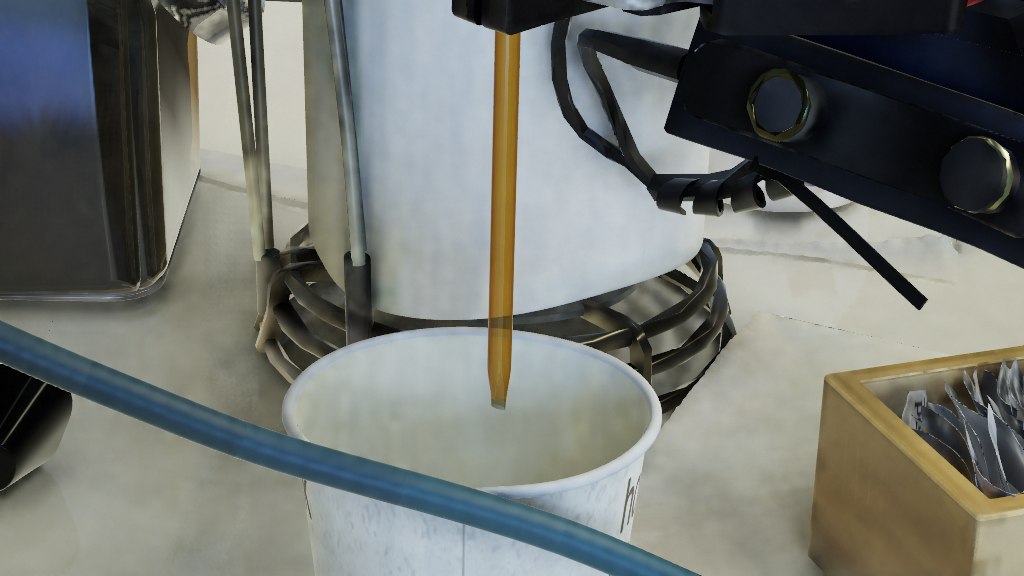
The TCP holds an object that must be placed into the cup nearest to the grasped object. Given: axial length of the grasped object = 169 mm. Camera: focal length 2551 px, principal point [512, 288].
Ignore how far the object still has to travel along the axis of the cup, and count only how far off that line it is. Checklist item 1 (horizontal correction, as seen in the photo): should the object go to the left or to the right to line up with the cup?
Left
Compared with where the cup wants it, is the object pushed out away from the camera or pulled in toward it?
Pulled in
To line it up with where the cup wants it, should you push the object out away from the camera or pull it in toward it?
Push out
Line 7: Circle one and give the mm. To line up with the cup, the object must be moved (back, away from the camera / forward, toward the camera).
Back, away from the camera, 11.6 mm
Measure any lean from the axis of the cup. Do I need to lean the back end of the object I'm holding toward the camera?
No.
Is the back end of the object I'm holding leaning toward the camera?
Yes.
